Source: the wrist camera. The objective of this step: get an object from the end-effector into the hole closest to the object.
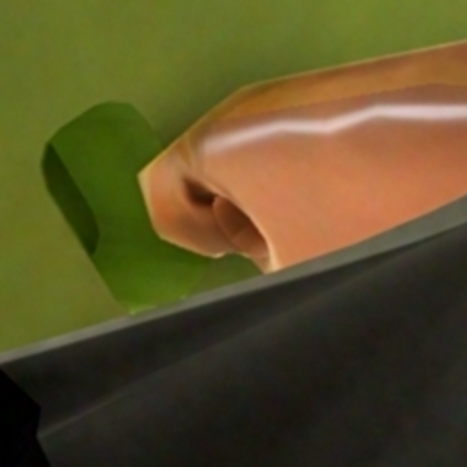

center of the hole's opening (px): (131,209)
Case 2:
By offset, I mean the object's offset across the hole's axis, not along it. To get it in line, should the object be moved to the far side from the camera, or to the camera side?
To the camera side, 2.5 mm.
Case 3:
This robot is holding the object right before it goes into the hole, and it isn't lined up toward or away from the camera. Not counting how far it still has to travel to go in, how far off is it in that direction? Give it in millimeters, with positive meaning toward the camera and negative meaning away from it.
-2.5 mm
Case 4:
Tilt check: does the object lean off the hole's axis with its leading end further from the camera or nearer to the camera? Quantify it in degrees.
nearer, 1 degree
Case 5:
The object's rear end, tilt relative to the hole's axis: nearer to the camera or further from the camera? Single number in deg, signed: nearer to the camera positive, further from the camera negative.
-1
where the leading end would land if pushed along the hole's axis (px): (157,179)
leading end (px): (159,179)
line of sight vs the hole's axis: 30 degrees
